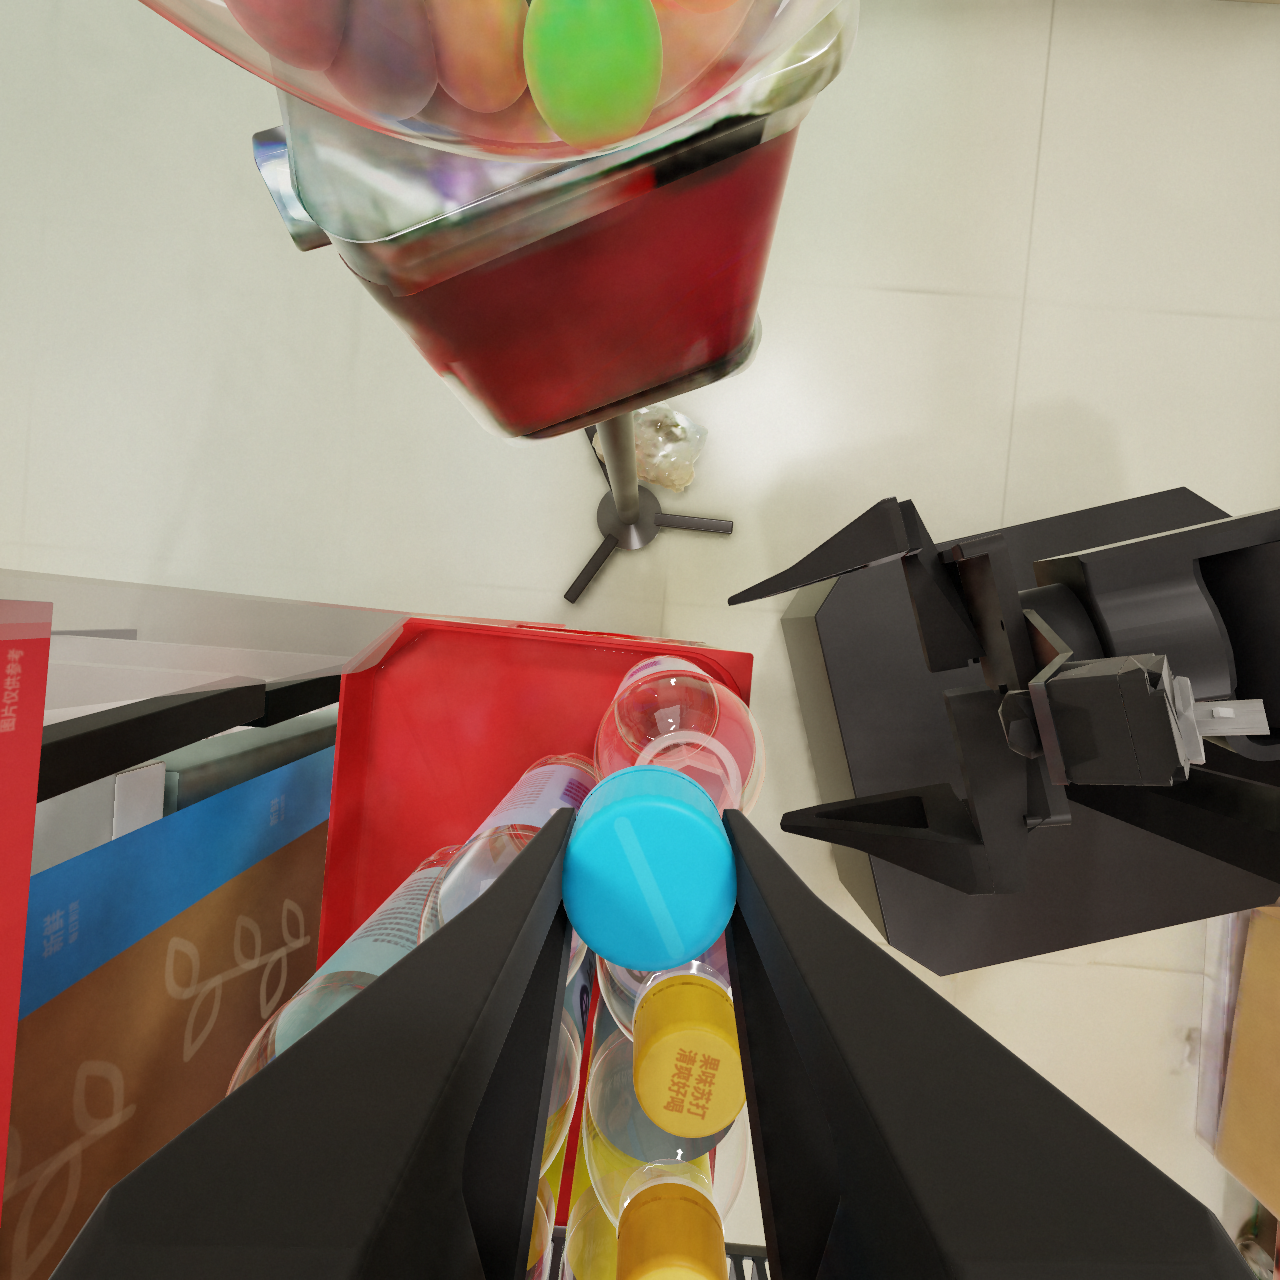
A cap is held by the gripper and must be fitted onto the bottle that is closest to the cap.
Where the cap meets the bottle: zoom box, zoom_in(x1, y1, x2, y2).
zoom_in(460, 640, 810, 990)
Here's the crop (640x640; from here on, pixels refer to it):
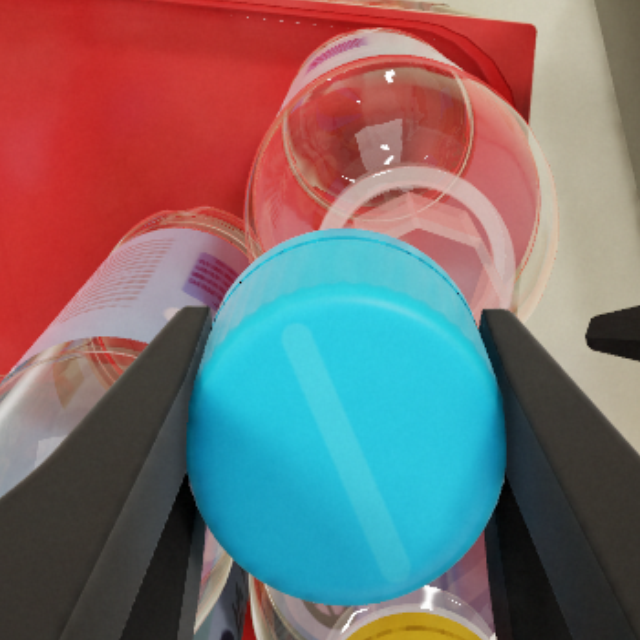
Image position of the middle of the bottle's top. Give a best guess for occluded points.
(422, 305)
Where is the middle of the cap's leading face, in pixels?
(344, 365)
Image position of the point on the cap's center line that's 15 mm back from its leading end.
(345, 426)
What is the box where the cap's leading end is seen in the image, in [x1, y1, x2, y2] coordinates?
[206, 228, 482, 502]
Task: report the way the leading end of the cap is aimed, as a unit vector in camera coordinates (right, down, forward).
[0.01, -0.02, 1.00]
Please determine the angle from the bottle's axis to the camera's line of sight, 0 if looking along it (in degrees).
18
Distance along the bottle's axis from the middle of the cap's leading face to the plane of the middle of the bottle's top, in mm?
32 mm
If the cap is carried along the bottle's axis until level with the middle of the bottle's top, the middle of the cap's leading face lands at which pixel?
(343, 280)
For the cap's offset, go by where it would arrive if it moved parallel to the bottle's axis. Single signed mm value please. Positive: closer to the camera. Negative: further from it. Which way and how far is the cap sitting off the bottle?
5
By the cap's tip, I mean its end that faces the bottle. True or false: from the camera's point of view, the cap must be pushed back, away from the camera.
True
